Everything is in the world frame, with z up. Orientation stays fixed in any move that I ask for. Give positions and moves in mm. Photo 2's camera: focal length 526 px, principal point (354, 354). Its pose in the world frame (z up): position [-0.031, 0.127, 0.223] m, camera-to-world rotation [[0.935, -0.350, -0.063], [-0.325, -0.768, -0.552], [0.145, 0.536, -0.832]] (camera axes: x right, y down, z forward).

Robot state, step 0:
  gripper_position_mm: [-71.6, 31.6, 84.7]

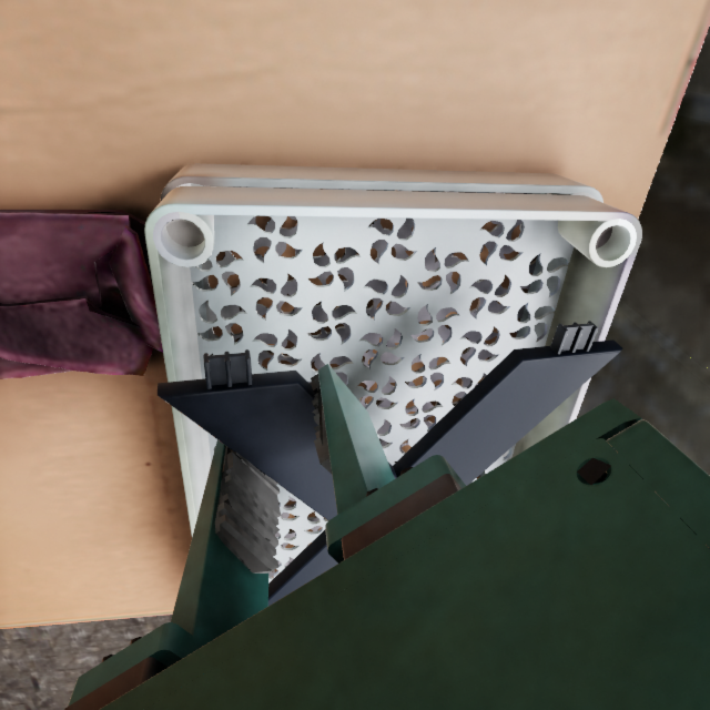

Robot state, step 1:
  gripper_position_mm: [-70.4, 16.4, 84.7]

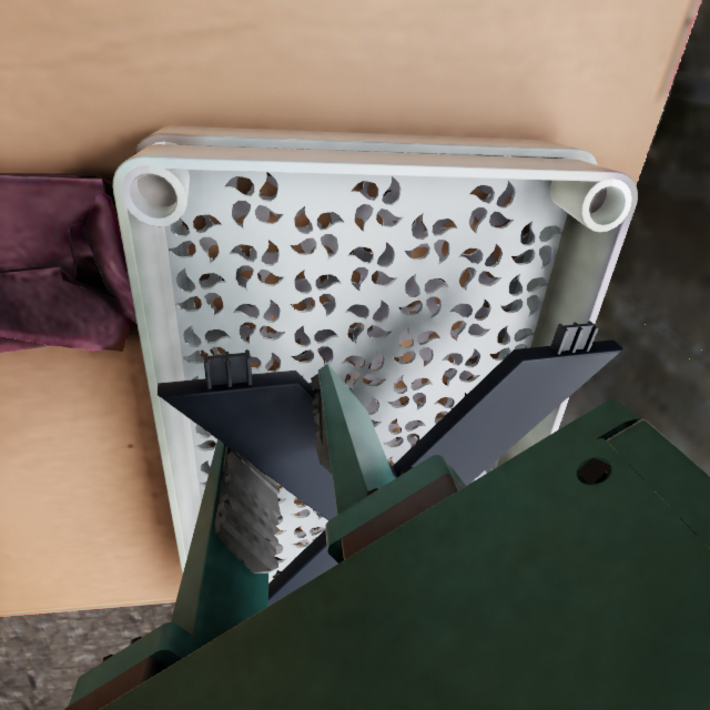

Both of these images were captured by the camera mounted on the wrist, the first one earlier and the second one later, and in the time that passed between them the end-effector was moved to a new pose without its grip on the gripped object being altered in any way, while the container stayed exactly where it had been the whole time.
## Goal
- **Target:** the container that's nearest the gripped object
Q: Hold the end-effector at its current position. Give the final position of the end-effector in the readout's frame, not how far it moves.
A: [-70.4, 16.4, 84.7]

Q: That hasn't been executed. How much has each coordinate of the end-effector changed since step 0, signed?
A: [1.2, -15.2, 0.0]

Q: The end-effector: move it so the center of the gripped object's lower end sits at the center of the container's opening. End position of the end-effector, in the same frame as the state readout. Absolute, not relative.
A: [-78.2, 5.5, 61.2]
